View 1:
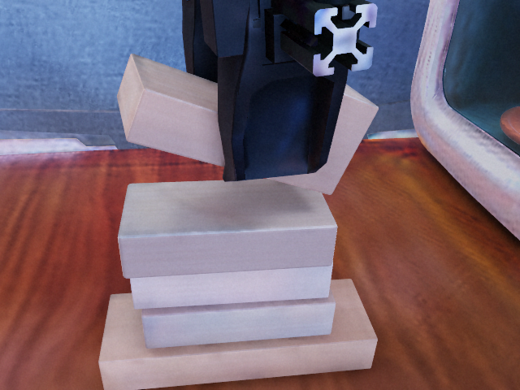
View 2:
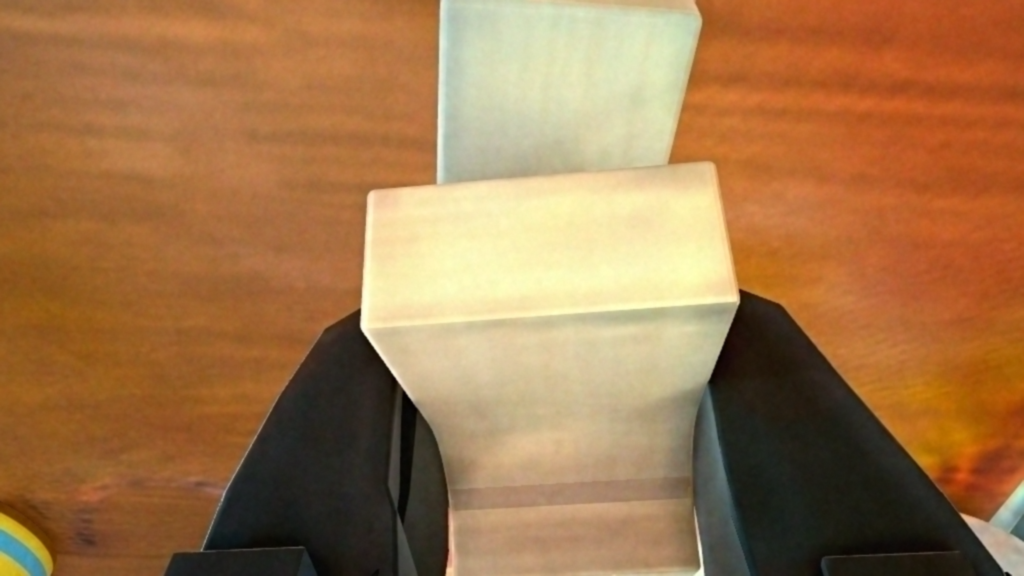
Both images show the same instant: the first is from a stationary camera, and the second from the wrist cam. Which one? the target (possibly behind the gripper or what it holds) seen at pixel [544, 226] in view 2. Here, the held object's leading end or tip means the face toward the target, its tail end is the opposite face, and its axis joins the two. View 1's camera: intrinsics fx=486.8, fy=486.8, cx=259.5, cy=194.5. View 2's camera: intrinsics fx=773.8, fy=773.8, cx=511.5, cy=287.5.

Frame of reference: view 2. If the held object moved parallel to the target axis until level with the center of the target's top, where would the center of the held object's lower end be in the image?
(550, 225)
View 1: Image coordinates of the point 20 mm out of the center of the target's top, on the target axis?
(227, 142)
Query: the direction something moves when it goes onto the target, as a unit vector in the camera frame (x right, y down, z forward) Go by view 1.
[-0.04, 0.85, 0.52]
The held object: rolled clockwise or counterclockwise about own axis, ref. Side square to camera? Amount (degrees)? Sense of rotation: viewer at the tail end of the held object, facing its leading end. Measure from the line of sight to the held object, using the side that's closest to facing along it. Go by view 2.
1° counterclockwise
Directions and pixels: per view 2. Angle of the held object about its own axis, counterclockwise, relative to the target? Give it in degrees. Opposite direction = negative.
+11
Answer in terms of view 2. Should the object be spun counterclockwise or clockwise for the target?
Clockwise
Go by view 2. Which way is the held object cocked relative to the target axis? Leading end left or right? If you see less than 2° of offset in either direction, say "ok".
ok
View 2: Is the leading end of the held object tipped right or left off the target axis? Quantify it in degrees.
1° left
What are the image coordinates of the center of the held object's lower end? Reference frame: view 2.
(555, 314)
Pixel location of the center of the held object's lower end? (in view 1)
(225, 147)
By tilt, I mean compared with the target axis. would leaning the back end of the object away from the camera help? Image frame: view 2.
no
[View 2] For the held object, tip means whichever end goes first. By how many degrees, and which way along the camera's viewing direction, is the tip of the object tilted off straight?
23° toward the camera
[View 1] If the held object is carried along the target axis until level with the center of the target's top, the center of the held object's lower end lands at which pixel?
(225, 201)
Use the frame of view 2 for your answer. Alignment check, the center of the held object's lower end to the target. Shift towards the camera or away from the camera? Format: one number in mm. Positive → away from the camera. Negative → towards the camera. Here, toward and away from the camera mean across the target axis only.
+0.2
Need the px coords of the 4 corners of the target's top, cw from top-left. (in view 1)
(126, 181), (315, 174), (340, 227), (115, 238)
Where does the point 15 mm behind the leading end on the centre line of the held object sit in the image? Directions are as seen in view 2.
(563, 439)
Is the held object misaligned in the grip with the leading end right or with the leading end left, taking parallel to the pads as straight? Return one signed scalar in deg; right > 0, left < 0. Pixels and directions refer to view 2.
0
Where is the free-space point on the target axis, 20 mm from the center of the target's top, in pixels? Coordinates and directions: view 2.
(549, 328)
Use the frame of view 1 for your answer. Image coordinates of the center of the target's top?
(227, 202)
